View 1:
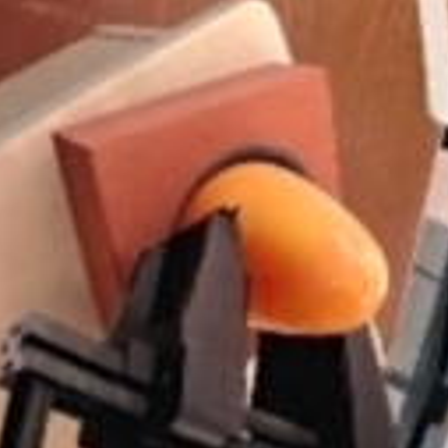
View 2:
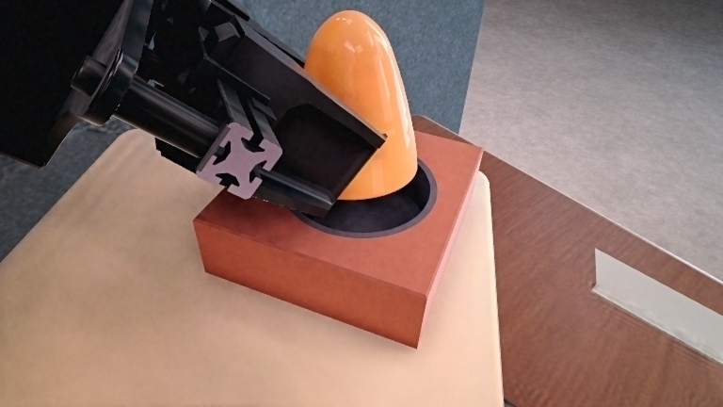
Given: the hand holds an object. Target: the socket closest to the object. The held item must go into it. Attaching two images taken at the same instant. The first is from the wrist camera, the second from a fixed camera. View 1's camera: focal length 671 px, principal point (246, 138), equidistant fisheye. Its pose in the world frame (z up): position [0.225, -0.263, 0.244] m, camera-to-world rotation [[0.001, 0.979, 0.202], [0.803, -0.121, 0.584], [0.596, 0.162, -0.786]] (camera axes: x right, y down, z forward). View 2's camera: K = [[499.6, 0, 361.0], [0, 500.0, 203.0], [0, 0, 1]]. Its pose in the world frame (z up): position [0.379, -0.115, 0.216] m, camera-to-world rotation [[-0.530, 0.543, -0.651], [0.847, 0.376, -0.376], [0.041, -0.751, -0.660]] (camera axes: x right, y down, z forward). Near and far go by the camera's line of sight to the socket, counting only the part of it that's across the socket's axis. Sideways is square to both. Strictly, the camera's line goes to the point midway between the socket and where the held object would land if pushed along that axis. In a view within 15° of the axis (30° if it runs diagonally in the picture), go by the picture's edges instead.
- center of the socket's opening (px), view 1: (251, 240)
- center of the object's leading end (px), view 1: (247, 240)
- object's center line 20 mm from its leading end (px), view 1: (293, 261)
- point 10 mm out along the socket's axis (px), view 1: (277, 252)
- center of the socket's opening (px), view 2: (359, 182)
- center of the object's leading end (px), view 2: (354, 171)
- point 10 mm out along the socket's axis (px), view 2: (360, 155)
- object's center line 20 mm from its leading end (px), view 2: (351, 107)
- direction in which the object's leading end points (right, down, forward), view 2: [0.02, 0.84, 0.55]
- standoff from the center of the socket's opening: 2.2 mm
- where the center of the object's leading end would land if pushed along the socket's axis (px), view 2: (354, 177)
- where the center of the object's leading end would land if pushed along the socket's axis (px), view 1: (241, 237)
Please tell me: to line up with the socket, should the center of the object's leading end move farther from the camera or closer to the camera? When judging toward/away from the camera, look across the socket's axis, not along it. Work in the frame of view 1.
farther
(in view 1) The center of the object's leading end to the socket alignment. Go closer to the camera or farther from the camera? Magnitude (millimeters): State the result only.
3.1 mm farther
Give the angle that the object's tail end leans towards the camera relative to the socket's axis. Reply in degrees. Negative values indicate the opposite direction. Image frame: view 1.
9
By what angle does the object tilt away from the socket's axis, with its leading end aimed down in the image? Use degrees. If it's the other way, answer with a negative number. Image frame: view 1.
0
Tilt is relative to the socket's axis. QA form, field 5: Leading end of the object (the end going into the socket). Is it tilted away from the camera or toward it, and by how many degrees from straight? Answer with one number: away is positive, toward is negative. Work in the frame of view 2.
-8°
